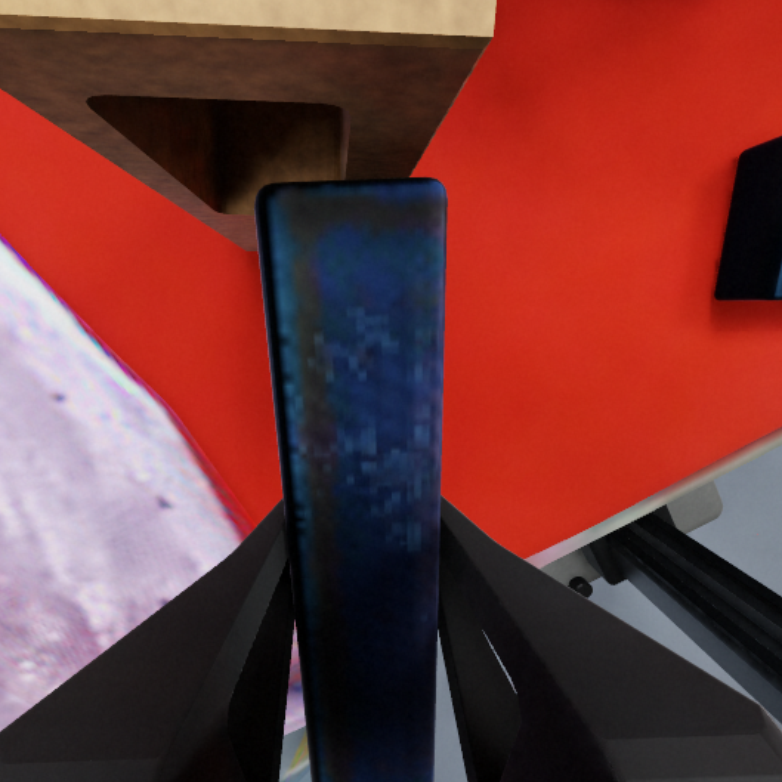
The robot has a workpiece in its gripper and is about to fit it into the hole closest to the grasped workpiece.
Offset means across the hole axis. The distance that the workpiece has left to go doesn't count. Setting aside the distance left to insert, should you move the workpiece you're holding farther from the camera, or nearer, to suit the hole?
Nearer
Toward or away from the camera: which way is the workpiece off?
Away from the camera
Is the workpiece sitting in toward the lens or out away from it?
out
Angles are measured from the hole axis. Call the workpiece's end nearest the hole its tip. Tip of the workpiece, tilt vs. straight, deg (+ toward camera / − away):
1.8°
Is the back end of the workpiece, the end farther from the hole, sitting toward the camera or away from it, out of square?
Away from it
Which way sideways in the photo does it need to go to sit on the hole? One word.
left
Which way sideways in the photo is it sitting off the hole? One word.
right
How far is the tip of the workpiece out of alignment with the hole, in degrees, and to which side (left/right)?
3.6 degrees, left
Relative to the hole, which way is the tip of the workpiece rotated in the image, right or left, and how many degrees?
Left, 3.6 degrees
